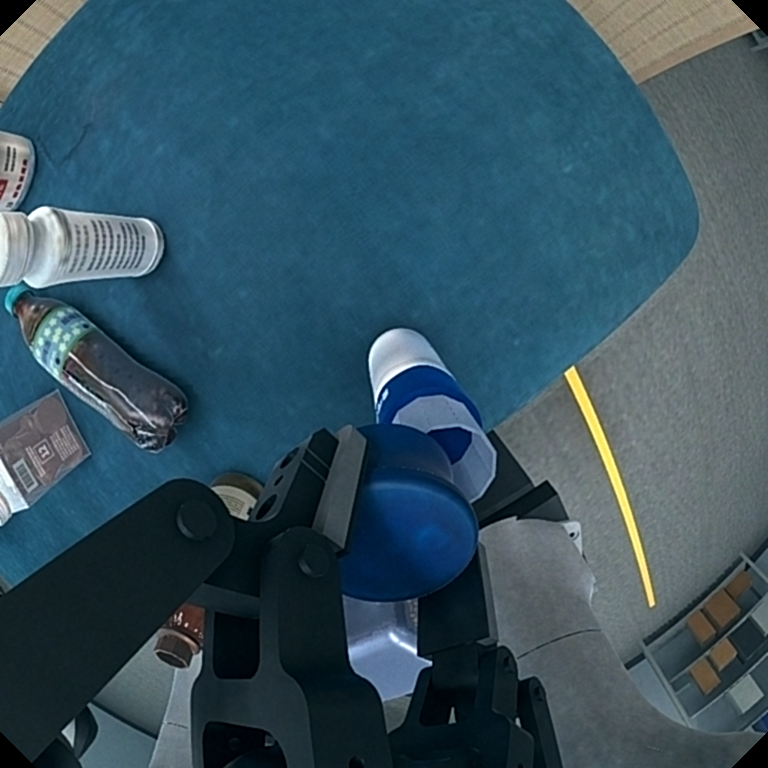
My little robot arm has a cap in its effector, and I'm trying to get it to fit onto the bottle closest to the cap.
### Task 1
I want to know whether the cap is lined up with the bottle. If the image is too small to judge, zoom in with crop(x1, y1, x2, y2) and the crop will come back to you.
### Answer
crop(250, 310, 590, 650)
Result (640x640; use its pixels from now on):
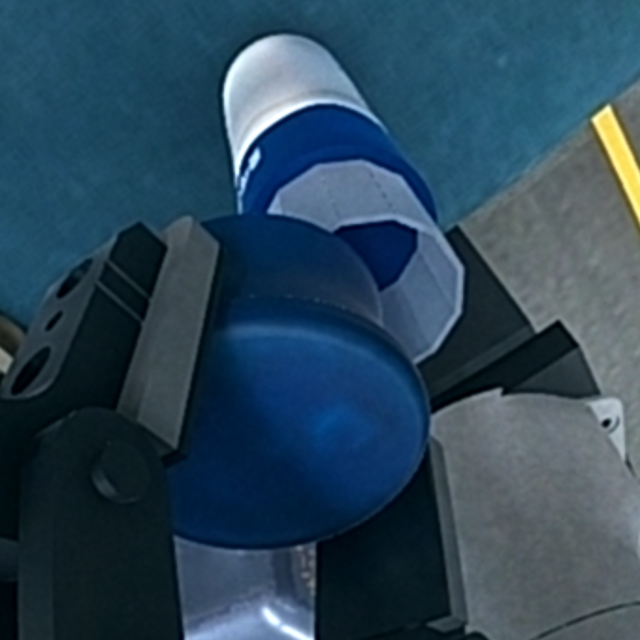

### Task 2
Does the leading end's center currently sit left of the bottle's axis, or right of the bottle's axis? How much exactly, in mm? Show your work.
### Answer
Leading end at [252, 328], bottle at [368, 304]
Gap along the axis ≈ 8.6 mm
Pushed straight on, it lands at [249, 303]
Its miss has a component of 115.6 px left
Scale that way ≈ 5.23 px/mm
Offset = 115.6 / 5.23 = 22.1 mm
So: left, 22.1 mm

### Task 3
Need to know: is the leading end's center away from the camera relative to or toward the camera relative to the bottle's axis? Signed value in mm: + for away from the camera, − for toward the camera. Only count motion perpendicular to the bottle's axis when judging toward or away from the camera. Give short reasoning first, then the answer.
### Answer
Leading end at [252, 328], bottle at [368, 304]
Gap along the axis ≈ 8.6 mm
Pushed straight on, it lands at [249, 303]
Its miss has a component of 30.4 px toward the camera
Scale that way ≈ 4.33 px/mm
Offset = 30.4 / 4.33 = 7.0 mm
So: -7.0

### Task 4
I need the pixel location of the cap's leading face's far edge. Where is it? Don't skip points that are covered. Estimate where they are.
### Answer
[280, 419]

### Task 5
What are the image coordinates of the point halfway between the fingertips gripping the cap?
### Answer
[278, 389]

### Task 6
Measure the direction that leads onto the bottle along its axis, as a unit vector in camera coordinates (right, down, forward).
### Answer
[-0.06, -0.31, 0.95]

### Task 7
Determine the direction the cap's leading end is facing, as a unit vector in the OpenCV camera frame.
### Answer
[-0.05, -0.33, 0.94]

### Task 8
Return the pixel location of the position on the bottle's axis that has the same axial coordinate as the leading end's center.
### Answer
[378, 329]

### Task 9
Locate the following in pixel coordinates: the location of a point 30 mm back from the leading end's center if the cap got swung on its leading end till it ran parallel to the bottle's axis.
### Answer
[264, 445]
